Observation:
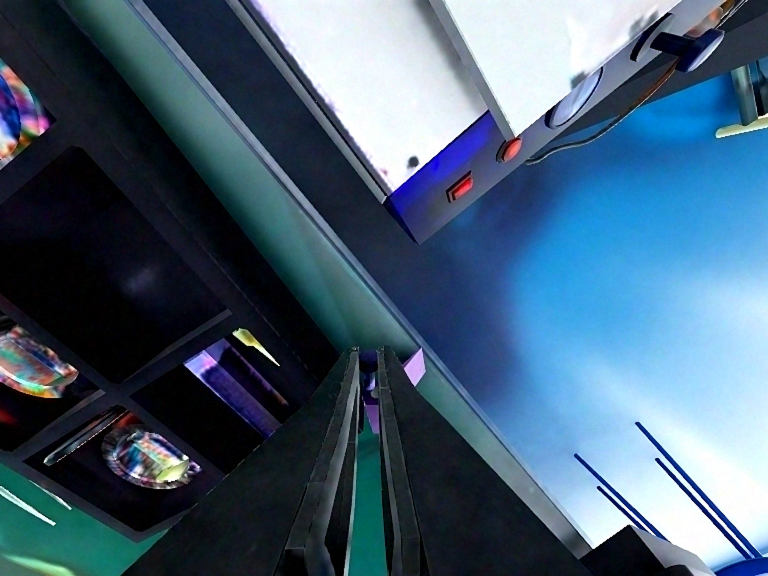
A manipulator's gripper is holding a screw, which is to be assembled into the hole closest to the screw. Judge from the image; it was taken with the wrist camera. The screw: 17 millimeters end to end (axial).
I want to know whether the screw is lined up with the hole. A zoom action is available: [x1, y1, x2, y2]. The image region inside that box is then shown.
[310, 320, 410, 420]
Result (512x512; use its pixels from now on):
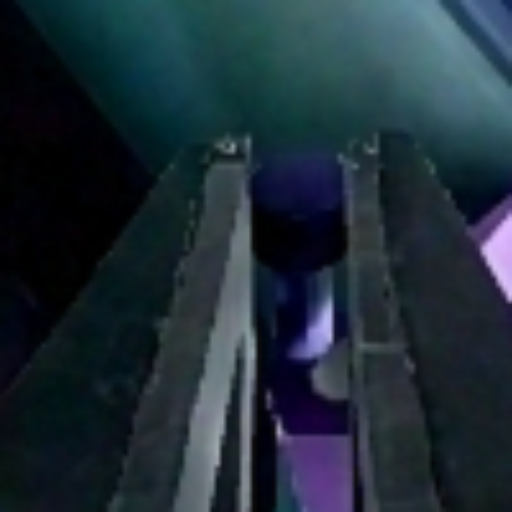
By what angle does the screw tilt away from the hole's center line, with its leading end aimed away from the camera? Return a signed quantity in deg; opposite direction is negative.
6.0
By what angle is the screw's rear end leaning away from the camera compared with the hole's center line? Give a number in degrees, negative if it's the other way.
-6.0
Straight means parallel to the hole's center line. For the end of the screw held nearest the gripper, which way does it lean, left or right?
right
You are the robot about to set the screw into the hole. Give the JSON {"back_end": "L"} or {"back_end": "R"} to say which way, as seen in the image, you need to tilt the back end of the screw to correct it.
{"back_end": "L"}
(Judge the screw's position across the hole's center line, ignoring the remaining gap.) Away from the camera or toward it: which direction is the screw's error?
Away from the camera.
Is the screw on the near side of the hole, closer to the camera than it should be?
No
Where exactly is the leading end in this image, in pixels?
(303, 342)
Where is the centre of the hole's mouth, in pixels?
(348, 368)
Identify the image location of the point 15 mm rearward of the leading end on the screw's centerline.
(299, 201)
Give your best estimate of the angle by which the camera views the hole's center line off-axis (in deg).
48.2°
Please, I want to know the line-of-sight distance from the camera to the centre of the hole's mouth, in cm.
11.0 cm
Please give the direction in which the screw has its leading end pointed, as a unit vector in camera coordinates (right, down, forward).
[0.00, 0.93, 0.38]
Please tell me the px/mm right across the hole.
11.9
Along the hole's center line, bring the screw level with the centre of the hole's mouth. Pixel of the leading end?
(308, 362)
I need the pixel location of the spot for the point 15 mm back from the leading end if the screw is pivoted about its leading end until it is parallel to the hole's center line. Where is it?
(264, 197)
